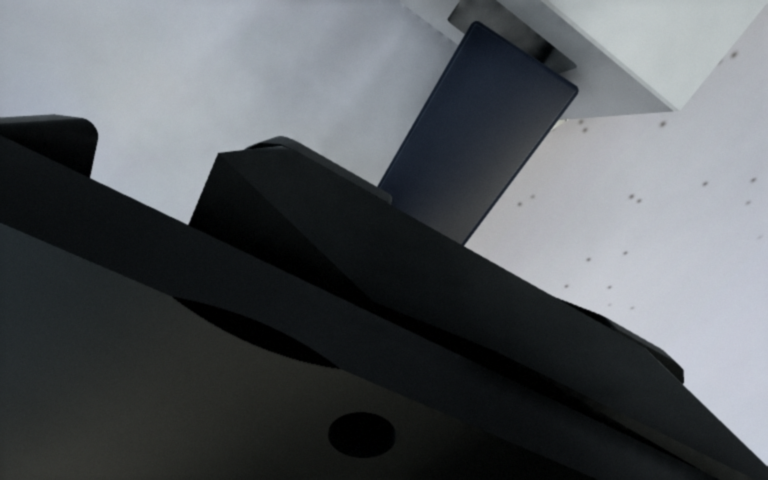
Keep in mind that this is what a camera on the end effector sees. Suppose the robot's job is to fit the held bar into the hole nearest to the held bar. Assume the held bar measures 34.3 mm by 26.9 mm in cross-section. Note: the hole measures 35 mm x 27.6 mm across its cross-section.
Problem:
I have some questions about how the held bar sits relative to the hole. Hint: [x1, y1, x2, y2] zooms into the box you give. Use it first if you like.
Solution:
[310, 0, 640, 330]
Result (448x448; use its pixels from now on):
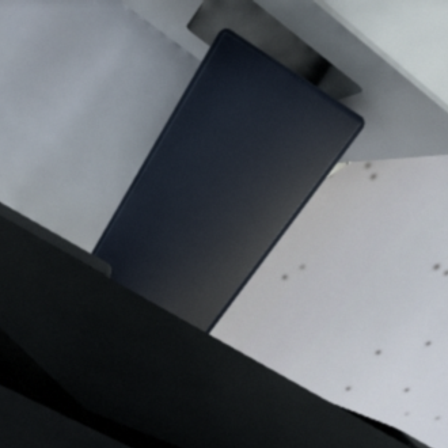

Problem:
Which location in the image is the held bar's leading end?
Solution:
(280, 84)

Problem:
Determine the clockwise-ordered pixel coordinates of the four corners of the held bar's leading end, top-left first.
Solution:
(224, 22), (371, 120), (323, 130), (209, 55)

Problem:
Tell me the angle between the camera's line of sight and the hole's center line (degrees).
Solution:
68°

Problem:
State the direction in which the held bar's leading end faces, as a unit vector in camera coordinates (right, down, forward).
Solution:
[0.50, -0.79, -0.36]

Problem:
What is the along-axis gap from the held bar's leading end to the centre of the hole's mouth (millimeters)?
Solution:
2.4 mm

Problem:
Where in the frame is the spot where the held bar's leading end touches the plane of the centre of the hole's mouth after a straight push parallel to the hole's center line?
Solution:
(287, 73)

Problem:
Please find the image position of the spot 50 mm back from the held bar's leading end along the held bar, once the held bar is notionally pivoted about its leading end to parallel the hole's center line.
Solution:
(156, 276)

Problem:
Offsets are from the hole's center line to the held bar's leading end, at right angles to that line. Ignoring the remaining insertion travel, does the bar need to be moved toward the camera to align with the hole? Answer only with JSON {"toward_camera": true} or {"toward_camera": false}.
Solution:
{"toward_camera": true}

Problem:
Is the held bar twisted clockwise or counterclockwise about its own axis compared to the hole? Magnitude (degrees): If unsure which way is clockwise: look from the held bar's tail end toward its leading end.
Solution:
Counterclockwise, 8°

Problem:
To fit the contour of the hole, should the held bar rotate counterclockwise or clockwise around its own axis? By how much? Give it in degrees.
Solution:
Clockwise, 8°

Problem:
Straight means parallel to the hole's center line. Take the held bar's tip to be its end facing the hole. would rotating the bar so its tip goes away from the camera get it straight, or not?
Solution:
yes

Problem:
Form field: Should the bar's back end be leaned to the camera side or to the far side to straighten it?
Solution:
The back end should be leaned 7° to the camera side.

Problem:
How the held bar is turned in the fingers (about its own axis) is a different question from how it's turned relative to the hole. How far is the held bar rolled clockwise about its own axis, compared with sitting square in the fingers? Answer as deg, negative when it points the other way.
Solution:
-8

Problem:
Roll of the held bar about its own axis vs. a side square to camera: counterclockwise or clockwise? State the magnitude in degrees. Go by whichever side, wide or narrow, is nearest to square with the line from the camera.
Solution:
Clockwise, 7°
